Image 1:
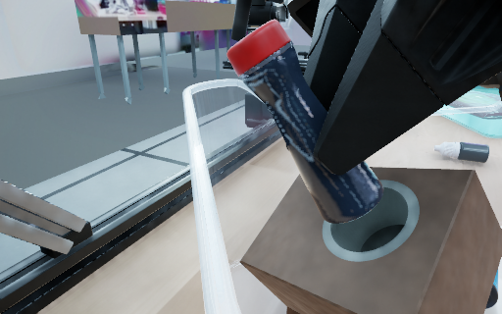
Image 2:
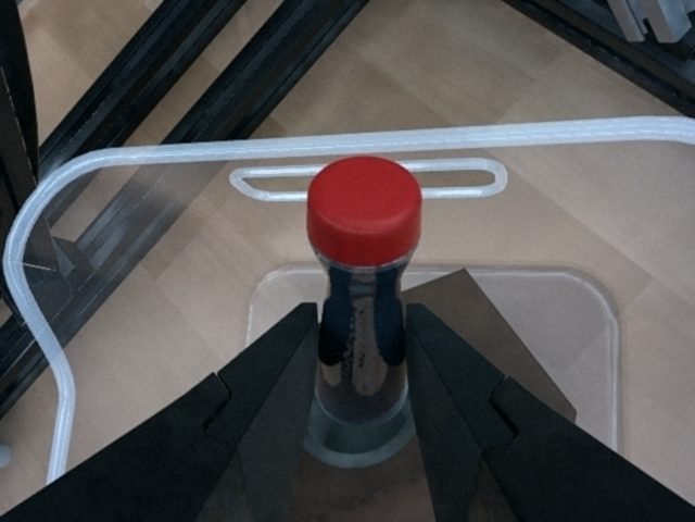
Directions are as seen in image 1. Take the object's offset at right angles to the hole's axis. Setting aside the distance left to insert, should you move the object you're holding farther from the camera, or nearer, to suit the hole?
Nearer
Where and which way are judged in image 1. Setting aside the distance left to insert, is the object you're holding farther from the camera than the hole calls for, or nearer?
Farther
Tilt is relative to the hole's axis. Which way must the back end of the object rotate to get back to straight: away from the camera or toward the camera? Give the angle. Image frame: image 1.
Toward the camera, 12.0°
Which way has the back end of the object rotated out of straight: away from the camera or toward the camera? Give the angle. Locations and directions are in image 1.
Away from the camera, 12.0°
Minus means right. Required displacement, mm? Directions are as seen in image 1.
-1.0 mm
